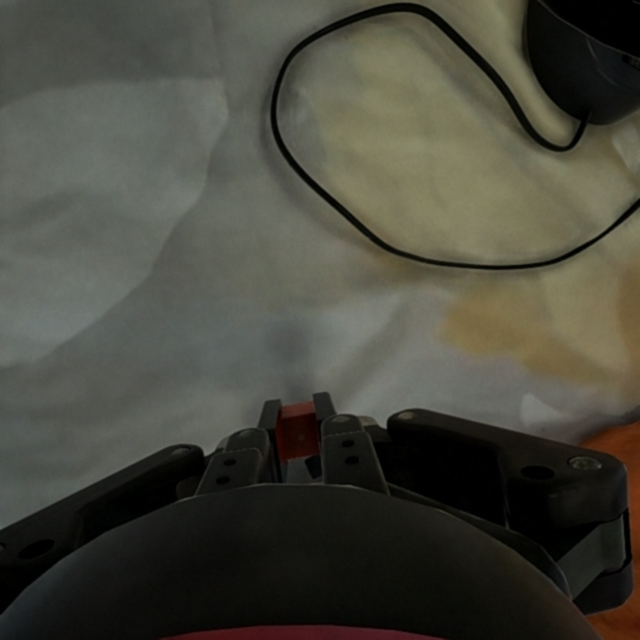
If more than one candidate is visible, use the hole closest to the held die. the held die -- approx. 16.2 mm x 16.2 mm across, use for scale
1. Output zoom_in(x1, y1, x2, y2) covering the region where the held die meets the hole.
zoom_in(230, 380, 370, 520)
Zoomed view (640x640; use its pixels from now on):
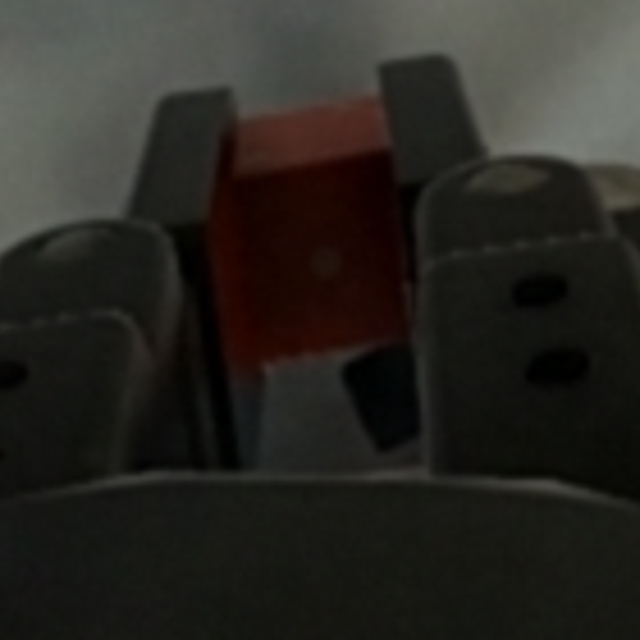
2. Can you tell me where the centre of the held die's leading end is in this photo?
(332, 318)
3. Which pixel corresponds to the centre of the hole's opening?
(448, 362)
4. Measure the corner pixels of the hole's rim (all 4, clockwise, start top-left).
(336, 367), (513, 276), (571, 356), (376, 459)
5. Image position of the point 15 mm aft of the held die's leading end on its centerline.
(305, 147)
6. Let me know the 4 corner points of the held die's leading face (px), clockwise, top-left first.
(234, 298), (414, 264), (439, 339), (241, 377)
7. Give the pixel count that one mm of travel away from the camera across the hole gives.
5.5
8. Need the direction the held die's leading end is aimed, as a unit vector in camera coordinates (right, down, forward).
[0.15, 0.98, 0.14]
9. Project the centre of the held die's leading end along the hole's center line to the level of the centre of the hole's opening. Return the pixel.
(375, 410)
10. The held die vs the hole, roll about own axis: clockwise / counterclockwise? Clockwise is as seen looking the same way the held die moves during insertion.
Clockwise
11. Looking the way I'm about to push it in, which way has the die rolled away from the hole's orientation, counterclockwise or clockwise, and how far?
Clockwise, 5°.
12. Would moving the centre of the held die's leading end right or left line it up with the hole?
Right
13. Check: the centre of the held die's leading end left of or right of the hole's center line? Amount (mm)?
Left, 7.3 mm
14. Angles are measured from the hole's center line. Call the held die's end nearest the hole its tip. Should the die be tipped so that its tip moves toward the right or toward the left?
Its tip should move toward the right.
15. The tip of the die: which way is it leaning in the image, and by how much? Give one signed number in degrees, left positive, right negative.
15°
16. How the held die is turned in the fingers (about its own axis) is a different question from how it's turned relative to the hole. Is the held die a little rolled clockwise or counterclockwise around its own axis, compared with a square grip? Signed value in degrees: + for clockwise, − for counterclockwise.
-5
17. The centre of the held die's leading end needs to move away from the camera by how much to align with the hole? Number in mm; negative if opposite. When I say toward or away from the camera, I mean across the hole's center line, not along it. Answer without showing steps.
1.8
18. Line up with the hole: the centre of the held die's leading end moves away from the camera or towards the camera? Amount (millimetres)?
Away, 1.8 mm
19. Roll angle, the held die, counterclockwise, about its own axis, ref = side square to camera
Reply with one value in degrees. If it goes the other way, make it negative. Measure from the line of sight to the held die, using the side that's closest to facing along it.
1
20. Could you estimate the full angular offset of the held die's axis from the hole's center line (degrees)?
15 degrees
